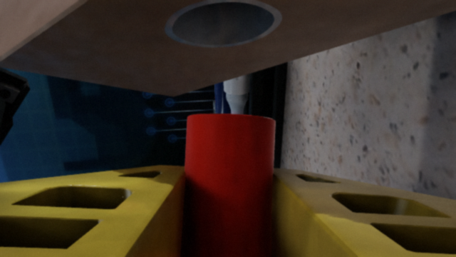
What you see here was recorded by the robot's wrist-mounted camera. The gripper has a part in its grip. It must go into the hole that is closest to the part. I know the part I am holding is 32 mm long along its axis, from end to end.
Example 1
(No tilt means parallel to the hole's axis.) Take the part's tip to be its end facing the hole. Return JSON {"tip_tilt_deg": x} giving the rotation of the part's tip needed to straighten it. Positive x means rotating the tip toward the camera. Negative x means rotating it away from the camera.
{"tip_tilt_deg": -3.9}
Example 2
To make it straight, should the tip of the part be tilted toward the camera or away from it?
The tip should be tilted 3.9° away from the camera.
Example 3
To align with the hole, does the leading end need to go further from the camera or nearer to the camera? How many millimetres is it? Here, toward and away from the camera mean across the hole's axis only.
nearer, 0.6 mm
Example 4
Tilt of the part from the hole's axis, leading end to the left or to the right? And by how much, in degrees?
right, 7.5°
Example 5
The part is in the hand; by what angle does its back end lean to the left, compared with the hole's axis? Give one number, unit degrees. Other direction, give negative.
7.5
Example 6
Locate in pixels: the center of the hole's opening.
[223, 26]
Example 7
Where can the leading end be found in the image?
[231, 118]
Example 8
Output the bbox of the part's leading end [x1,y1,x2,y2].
[187, 113, 275, 122]
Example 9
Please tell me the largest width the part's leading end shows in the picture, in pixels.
88 px
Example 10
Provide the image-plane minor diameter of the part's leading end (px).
9 px
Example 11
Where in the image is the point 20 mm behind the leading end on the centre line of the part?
[225, 233]
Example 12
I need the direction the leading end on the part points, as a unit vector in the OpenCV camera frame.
[0.05, -1.00, 0.07]
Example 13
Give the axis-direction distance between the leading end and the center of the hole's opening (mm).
16.9 mm
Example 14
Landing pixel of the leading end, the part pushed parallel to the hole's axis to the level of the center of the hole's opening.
[223, 27]
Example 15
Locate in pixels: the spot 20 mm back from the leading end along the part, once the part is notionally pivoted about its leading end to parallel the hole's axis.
[241, 235]
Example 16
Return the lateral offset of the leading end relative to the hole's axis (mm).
0.6 mm
